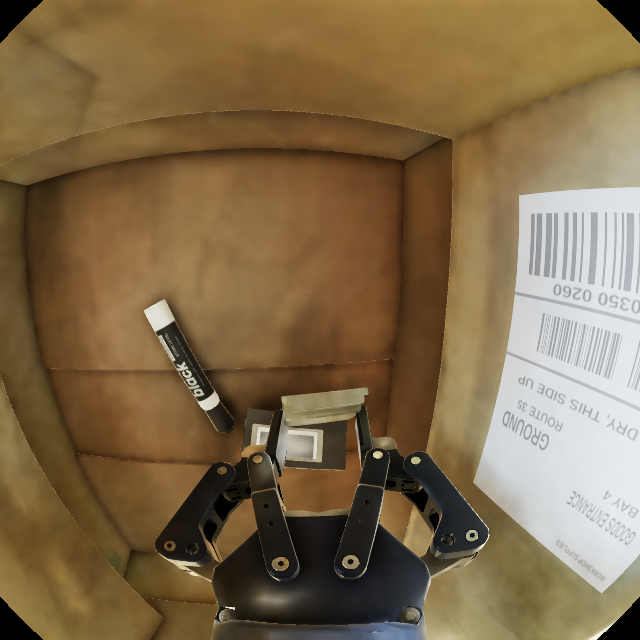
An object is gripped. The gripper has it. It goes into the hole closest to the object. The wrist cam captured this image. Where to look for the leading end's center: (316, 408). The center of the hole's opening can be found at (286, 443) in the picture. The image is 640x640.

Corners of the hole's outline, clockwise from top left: (258, 426), (317, 432), (316, 459), (255, 454)
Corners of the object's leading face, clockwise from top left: (281, 396), (347, 389), (350, 418), (284, 426)
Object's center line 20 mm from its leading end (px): (321, 409)
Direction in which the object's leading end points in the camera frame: [-0.17, 0.26, 0.95]
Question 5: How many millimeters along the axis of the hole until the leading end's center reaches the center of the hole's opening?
Can't tell exactly from nearly end-on: probably 31 to 54 mm. A look from the side would settle it.
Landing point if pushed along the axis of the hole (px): (311, 418)
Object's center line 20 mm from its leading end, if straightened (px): (320, 400)
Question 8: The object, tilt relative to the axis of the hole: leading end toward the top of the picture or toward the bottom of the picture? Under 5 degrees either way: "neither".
Up
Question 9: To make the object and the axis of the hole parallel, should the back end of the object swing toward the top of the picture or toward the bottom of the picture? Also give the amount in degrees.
15 degrees up
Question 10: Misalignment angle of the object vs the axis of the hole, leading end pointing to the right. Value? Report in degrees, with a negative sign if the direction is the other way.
-3
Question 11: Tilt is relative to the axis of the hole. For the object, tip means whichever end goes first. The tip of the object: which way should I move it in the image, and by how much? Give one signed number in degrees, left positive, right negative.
-3°
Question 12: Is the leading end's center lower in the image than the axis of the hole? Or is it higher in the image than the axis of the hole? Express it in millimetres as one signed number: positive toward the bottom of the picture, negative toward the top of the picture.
-19.7
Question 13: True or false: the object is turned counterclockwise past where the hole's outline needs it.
True
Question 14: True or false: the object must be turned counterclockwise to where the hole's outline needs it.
False
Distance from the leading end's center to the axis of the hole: 26.5 mm
